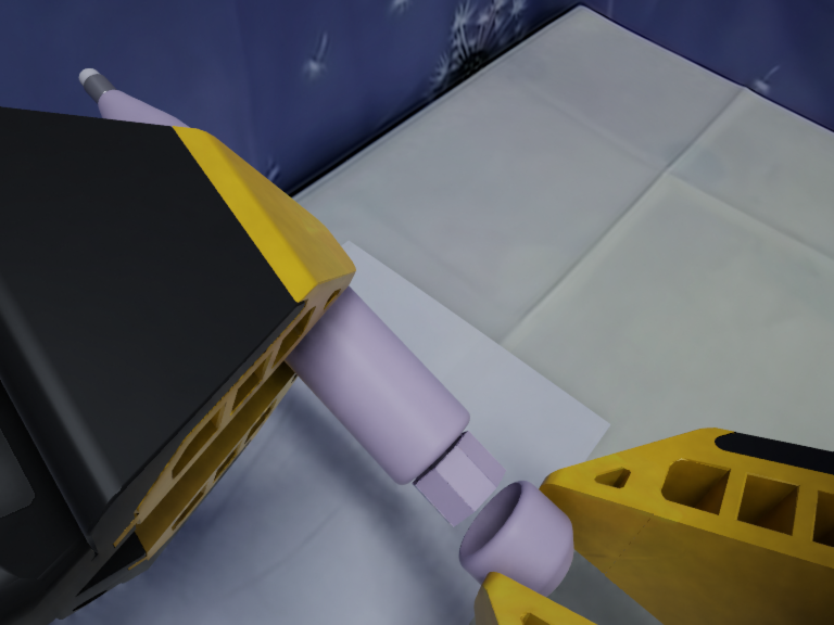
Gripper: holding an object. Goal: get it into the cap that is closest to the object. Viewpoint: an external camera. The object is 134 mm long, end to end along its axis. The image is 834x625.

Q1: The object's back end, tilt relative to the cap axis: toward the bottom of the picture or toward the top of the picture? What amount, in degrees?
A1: Up, 4 deg
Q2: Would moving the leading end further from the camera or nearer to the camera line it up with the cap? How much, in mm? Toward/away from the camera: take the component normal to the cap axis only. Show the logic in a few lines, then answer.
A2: Leading end at [477, 497], cap at [491, 518]
Gap along the axis ≈ 3.8 mm
Pushed straight in, it lands at [490, 510]
Its miss has a component of 5.5 px further from the camera
Scale that way ≈ 1.37 px/mm
Offset = 5.5 / 1.37 = 4.0 mm
Answer: Nearer, 4.0 mm
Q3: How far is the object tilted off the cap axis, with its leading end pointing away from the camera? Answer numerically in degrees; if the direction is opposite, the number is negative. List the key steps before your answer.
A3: If it were straight, the object would be seen about 77° from end-on
It's seen about 79° from end-on
Its back end leans 79 - 77 = 2° further from the camera, so its leading end points nearer to the camera
Answer: -2
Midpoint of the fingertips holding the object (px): [323, 279]
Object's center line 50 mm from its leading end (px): [318, 326]
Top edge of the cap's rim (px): [520, 483]
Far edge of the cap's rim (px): [482, 510]
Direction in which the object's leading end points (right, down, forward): [0.69, 0.72, -0.12]
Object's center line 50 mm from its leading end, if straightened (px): [305, 337]
